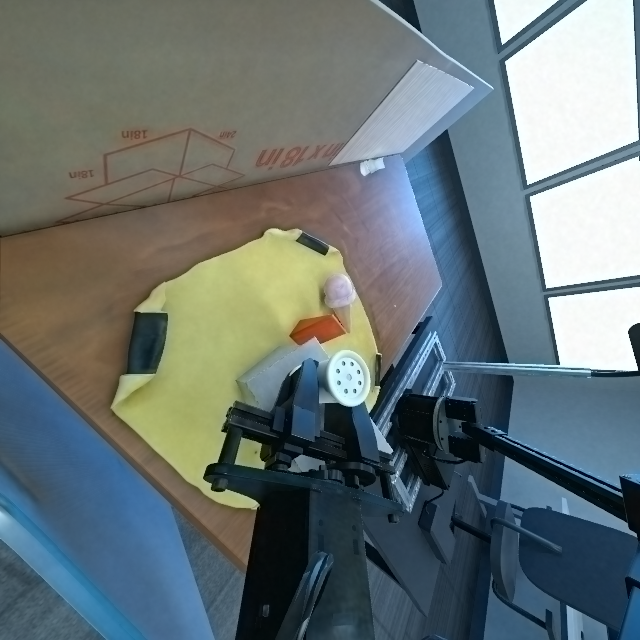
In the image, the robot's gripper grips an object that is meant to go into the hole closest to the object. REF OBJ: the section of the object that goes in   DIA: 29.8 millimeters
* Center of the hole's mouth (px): (305, 388)
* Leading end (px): (306, 385)
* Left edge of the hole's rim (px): (282, 388)
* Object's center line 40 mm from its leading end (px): (340, 378)
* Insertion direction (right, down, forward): [-0.23, 0.28, 0.93]
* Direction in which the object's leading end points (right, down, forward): [-0.54, 0.32, 0.78]
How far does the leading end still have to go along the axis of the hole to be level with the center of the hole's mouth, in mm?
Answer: Unclear when looking along the axis: roughly 0 to 11 mm. A side view would settle it.
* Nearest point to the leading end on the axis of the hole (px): (307, 388)
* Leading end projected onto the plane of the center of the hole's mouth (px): (304, 385)
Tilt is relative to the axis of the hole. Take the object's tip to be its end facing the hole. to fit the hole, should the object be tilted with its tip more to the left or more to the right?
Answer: right
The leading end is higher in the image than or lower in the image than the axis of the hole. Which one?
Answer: Higher
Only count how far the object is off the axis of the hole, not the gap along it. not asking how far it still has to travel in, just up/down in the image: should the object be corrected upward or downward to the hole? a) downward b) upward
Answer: a
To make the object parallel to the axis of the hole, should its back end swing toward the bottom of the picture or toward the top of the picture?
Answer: Down
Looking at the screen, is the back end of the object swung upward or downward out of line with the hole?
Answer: upward
